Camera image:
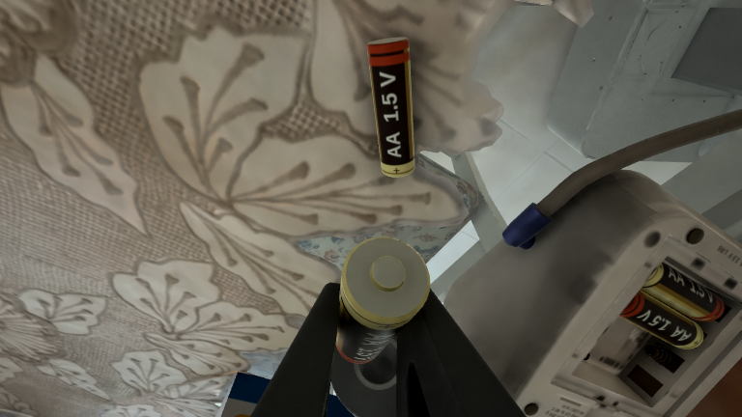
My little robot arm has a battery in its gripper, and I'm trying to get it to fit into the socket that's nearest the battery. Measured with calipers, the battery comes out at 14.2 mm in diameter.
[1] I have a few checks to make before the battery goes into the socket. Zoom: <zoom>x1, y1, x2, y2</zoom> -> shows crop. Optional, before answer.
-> <zoom>250, 210, 450, 410</zoom>
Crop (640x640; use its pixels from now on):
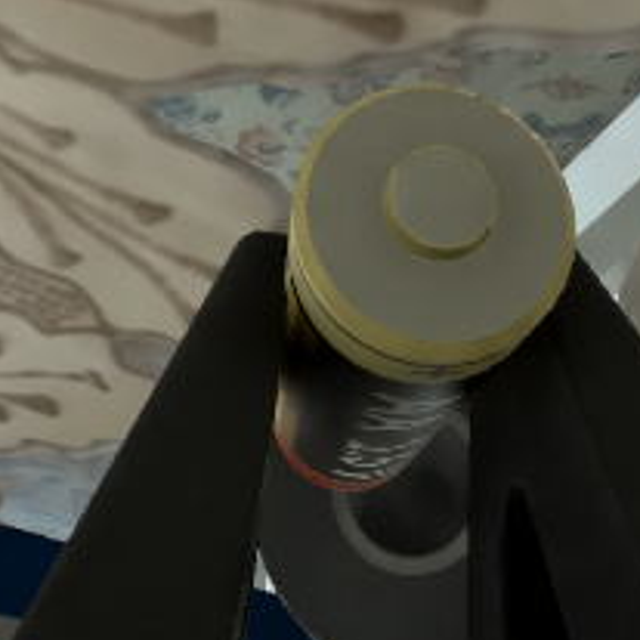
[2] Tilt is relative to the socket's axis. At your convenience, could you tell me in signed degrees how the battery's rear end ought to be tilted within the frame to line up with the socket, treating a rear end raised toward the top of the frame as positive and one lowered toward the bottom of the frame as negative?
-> +4°
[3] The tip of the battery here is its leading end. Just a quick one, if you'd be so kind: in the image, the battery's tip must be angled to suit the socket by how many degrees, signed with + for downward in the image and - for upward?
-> +4°
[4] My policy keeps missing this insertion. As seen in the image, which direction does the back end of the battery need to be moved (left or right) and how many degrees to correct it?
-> Left, 9 degrees
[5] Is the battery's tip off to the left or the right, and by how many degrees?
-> The left, 9°
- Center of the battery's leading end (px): x=349, y=405
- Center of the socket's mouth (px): x=411, y=480
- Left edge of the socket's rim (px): x=344, y=480
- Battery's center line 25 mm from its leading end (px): x=381, y=333
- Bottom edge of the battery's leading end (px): x=346, y=493
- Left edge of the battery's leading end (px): x=270, y=404
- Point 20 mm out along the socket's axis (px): x=409, y=436
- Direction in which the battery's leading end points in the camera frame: [-0.12, 0.56, 0.82]
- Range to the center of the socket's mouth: 12.2 cm
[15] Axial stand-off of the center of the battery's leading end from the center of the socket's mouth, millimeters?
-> Can't tell exactly when looking along the axis: roughly 26 to 39 mm. A side view would help.
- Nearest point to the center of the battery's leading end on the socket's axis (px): x=408, y=410
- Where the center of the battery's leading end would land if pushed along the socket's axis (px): x=363, y=476
